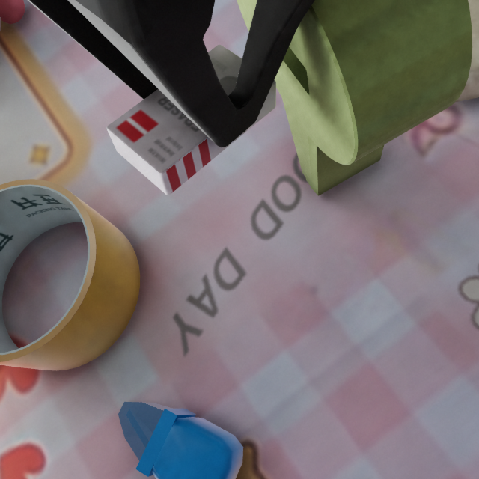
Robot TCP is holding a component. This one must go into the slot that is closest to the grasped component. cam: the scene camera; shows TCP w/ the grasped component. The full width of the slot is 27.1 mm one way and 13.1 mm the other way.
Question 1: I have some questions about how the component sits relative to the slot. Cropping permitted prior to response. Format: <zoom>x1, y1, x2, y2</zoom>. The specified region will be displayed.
<zoom>90, 0, 380, 290</zoom>
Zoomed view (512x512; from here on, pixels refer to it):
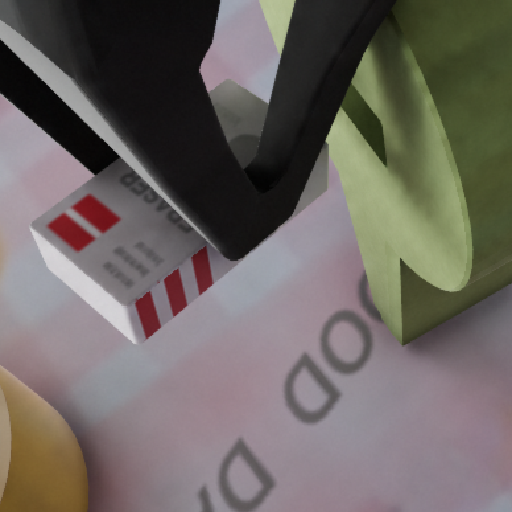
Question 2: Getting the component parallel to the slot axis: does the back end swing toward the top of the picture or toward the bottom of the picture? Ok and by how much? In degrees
6° up
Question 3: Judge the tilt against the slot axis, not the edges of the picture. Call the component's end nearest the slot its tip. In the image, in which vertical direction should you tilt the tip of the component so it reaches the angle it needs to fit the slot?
Down
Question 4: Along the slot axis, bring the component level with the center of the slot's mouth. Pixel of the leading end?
(345, 93)
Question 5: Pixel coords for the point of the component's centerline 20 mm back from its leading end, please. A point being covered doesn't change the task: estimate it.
(198, 195)
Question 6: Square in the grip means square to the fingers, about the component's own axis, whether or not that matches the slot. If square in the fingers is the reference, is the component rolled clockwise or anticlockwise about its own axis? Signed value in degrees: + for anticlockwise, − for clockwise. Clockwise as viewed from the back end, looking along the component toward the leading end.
1
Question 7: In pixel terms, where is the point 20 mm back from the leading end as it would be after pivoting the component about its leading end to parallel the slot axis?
(183, 189)
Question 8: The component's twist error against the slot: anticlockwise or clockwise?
The twist error is anticlockwise.
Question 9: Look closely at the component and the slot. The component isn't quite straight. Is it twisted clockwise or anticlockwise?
anticlockwise
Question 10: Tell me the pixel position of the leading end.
(279, 132)
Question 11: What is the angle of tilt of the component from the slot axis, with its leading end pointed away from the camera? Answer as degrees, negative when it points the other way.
21
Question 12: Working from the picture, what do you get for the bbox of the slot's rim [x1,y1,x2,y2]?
[304, 21, 387, 170]
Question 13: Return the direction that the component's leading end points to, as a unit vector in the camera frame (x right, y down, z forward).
[0.71, -0.65, 0.29]
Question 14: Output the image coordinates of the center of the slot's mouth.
(346, 96)
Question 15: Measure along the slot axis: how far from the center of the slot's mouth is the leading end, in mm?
13.7 mm
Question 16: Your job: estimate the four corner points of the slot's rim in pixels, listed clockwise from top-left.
(304, 21), (382, 123), (387, 170), (315, 72)
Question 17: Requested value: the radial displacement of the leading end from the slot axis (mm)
0.8
